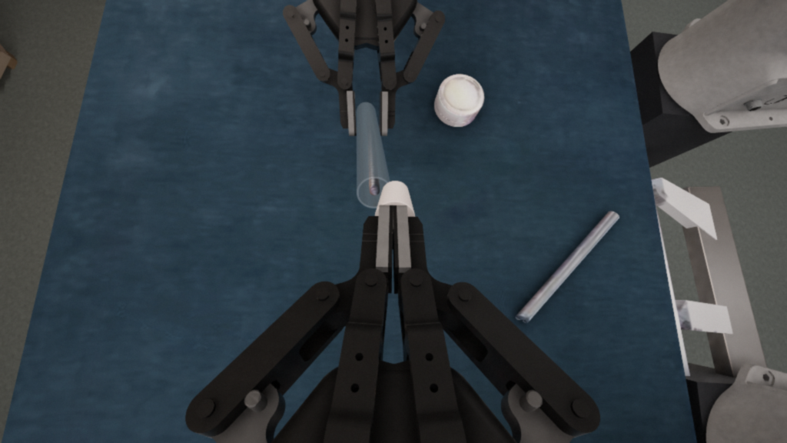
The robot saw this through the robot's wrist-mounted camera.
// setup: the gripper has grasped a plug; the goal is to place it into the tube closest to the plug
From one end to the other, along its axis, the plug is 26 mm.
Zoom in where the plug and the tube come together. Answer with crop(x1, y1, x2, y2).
crop(360, 140, 480, 260)
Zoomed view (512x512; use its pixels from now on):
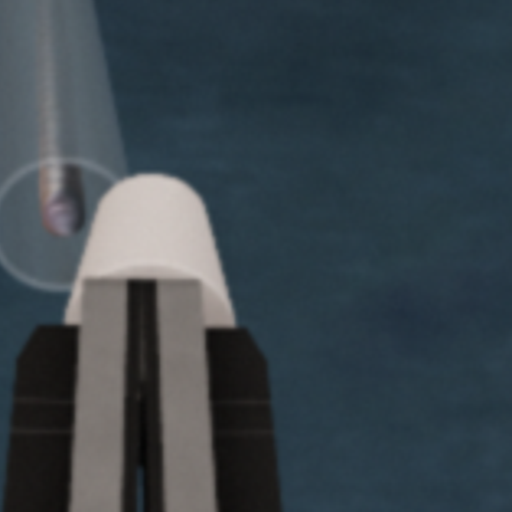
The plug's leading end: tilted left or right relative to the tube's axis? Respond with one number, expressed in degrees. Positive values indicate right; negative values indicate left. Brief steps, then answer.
Leading end at (151, 220)
10 mm back along its center line: (150, 261)
If it were straight, that would be at (159, 255)
The difference has a component of 10.0 px left
At about 7.69 px/mm, that's 10.0 / 7.69 = 1.3 mm
Its tail end leans asin(1.3 / 10) = 7° that way, so its leading end points right
Answer: +7
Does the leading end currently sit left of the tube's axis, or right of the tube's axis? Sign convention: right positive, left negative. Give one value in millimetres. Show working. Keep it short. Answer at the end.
Leading end at (151, 220), tube at (63, 227)
Gap along the axis ≈ 5.4 mm
Pushed straight in, it lands at (147, 202)
Its miss has a component of 87.1 px right
Scale that way ≈ 7.17 px/mm
Offset = 87.1 / 7.17 = 12.1 mm
Answer: +12.1
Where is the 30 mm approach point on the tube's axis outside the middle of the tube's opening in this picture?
(76, 341)
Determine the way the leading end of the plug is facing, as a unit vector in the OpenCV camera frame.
[0.01, -0.61, 0.79]
